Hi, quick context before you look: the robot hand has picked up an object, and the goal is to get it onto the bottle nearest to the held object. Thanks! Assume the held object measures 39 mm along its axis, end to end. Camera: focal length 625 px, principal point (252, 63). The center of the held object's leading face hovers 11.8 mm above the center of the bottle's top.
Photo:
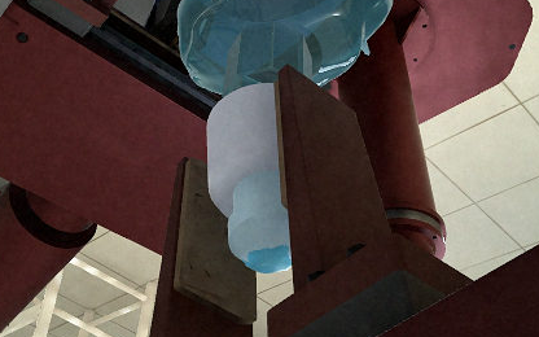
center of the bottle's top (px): (267, 100)
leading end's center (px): (264, 126)
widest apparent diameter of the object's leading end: 116 px
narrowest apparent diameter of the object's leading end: 82 px
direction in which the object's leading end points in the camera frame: [-0.07, -0.63, 0.78]
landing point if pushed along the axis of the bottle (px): (266, 96)
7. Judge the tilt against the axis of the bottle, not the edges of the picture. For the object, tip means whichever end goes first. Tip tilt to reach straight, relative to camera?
2° toward the camera.
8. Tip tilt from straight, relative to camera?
2° away from the camera.
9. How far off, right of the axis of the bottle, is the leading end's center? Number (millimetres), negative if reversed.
-0.4
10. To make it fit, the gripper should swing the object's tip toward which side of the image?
Right
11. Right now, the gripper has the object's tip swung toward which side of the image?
Left
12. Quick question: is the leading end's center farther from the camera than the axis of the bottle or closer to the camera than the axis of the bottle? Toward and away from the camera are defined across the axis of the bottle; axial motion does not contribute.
closer
